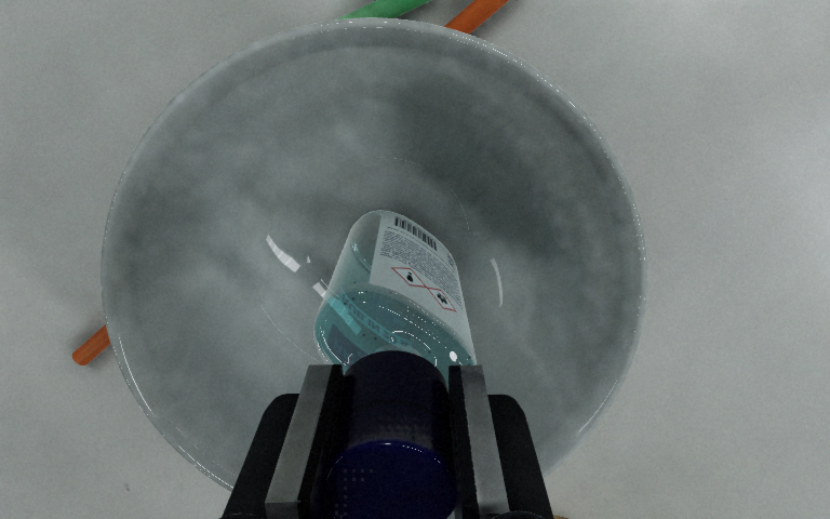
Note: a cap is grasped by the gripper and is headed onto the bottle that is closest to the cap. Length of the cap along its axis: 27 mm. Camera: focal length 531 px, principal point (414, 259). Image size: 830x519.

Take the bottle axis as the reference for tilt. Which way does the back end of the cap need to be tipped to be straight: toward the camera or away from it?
The back end needs to be tipped toward the camera.

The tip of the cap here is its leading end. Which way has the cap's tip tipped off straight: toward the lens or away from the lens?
Toward the lens, by 6°.

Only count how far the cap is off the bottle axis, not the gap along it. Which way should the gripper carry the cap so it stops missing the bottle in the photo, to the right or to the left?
It should carry it to the right.

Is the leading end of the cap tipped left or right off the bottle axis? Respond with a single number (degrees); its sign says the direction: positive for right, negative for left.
-1
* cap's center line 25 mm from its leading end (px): (389, 489)
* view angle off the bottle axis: 31 degrees
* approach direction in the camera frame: [0.00, -0.34, 0.94]
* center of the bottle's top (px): (397, 369)
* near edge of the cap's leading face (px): (395, 349)
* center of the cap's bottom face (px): (393, 394)
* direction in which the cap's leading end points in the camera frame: [-0.01, -0.44, 0.90]
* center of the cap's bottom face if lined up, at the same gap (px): (394, 423)
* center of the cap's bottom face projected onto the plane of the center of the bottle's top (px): (396, 344)

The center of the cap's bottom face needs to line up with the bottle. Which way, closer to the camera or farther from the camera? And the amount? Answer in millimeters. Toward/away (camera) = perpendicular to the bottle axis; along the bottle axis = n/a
farther, 7.4 mm
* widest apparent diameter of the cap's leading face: 110 px
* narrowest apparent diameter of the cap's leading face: 86 px
